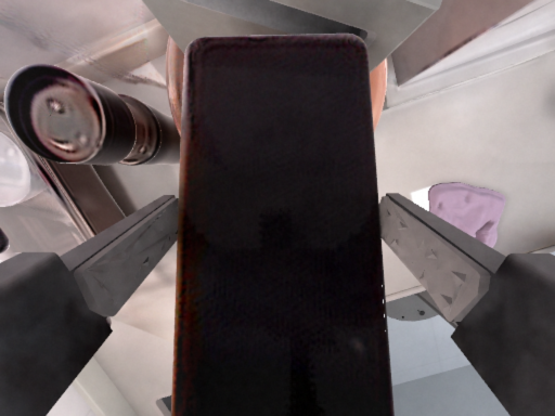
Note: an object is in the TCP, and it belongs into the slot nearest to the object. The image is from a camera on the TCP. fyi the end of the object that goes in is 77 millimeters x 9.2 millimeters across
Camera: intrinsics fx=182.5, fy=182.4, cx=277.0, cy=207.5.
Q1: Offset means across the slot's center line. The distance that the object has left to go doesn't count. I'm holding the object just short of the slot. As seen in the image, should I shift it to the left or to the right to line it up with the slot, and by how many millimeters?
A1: To the left, 3 mm

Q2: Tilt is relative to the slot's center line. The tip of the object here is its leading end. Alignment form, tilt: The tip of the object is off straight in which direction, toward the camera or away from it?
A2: The tip is off straight by 21° away from the camera.

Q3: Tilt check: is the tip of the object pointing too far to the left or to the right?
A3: left

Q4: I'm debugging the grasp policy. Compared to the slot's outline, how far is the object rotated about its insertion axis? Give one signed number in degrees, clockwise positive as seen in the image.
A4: -4°

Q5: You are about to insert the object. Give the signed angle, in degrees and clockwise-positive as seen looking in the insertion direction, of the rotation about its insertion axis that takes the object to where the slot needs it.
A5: +4°

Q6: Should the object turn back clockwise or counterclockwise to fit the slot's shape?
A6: clockwise
